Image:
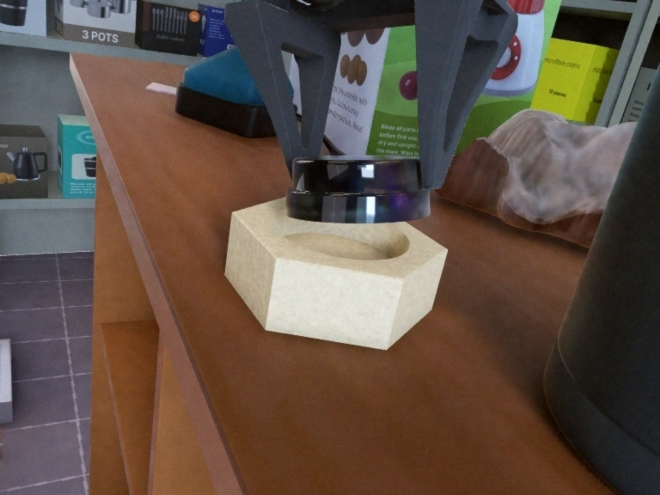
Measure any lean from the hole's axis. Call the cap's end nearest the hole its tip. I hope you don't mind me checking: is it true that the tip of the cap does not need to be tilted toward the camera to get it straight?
Yes
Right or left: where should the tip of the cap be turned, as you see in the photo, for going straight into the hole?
left
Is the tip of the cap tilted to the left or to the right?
The tip is tilted to the right.
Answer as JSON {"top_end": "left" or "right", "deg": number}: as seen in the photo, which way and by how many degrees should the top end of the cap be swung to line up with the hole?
{"top_end": "right", "deg": 11}
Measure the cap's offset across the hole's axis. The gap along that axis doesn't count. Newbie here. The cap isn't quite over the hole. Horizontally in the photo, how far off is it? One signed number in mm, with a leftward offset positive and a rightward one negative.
-5.5 mm
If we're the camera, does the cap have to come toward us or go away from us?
away from us
